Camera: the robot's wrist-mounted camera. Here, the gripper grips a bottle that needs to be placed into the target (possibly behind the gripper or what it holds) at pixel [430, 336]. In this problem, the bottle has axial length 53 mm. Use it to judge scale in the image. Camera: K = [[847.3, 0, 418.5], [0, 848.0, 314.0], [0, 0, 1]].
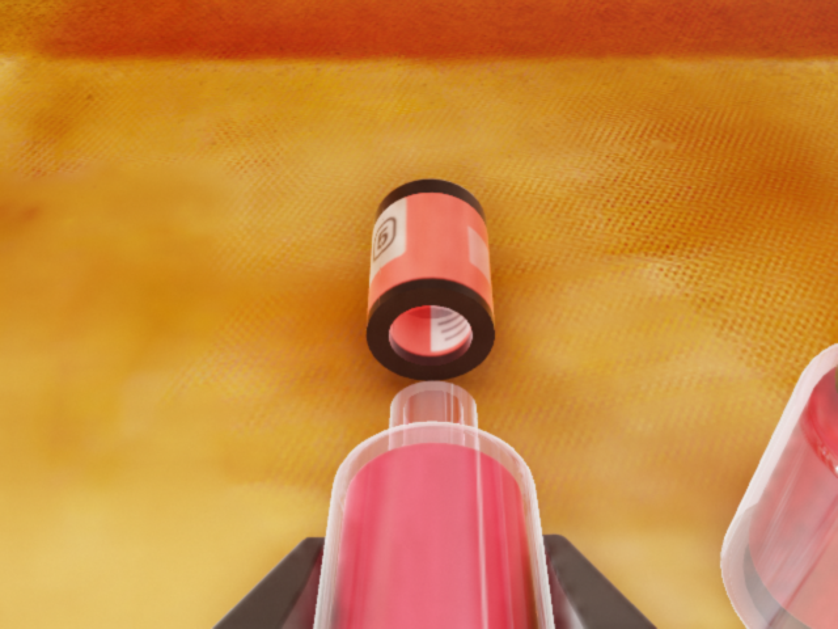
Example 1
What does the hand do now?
Move the bottle 0.2 cm away from the camera. Then push it straight in.
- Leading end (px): (433, 410)
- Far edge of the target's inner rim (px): (430, 366)
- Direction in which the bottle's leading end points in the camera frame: [0.01, -0.67, 0.74]
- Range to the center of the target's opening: 14.2 cm
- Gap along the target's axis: 1.8 cm
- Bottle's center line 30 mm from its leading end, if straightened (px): (434, 592)
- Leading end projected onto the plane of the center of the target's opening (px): (432, 329)
